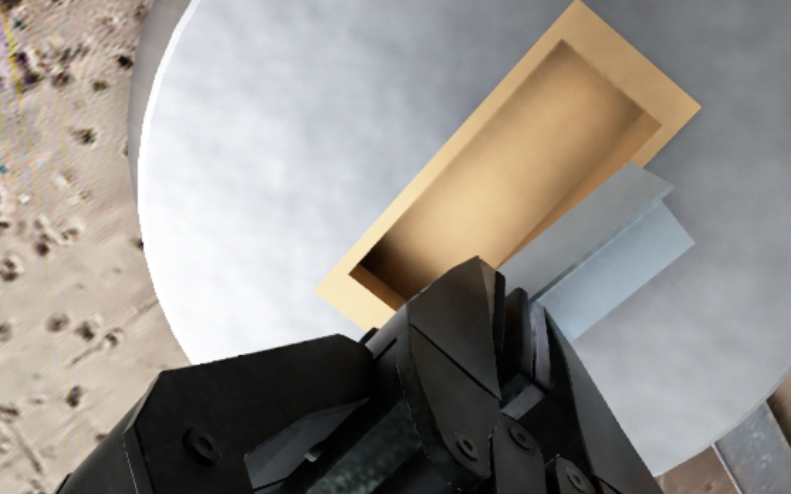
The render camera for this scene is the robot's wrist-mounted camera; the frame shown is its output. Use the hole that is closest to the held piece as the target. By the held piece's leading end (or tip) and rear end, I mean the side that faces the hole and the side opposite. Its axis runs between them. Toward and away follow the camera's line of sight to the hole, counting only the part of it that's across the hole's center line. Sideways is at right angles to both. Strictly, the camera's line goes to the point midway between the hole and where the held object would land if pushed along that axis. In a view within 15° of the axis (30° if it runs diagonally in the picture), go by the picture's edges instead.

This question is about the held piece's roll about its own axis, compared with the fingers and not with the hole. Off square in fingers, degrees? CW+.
+10.1°

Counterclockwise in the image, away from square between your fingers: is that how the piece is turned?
No

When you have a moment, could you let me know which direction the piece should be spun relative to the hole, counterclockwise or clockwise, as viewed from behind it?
Counterclockwise

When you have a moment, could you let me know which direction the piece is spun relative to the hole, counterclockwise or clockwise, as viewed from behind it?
Clockwise

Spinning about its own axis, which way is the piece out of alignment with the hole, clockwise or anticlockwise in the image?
It's out clockwise.

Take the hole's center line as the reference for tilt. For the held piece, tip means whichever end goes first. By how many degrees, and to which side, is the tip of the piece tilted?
6.8° to the left

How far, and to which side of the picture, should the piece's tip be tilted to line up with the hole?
6.8° to the right

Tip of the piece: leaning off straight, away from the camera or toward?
Away

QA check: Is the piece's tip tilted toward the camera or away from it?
The tip is tilted 2.5° away from the camera.

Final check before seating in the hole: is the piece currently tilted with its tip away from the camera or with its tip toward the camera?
It is tilted with its tip 2.5° away from the camera.

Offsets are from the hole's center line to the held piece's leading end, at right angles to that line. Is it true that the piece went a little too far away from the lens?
Yes
